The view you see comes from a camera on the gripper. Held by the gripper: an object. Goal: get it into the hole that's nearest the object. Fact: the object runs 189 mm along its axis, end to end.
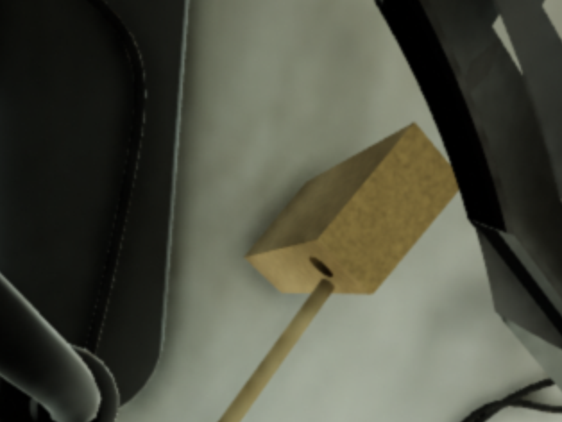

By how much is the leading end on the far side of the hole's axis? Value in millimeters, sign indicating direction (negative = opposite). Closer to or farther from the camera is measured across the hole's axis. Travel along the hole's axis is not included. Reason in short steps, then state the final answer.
Leading end at (327, 284), hole at (320, 267)
Gap along the axis ≈ 3.1 mm
Pushed straight in, it lands at (335, 275)
Its miss has a component of 3.1 px closer to the camera
Scale that way ≈ 1.06 px/mm
Offset = 3.1 / 1.06 = 2.9 mm
So: -2.9
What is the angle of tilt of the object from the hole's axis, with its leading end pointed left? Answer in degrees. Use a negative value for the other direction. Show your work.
Leading end at (327, 284)
30 mm back along its center line: (262, 375)
If it were straight, that would be at (254, 372)
The difference has a component of 7.1 px right
At about 3.91 px/mm, that's 7.1 / 3.91 = 1.8 mm
Its back end leans asin(1.8 / 30) = 3° that way, so its leading end points left
So: 3
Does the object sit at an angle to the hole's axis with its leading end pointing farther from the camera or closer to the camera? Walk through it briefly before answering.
If it were straight, the object would be seen about 75° from end-on
It's seen about 65° from end-on
Its back end leans 75 - 65 = 10° closer to the camera, so its leading end points farther from the camera
So: farther
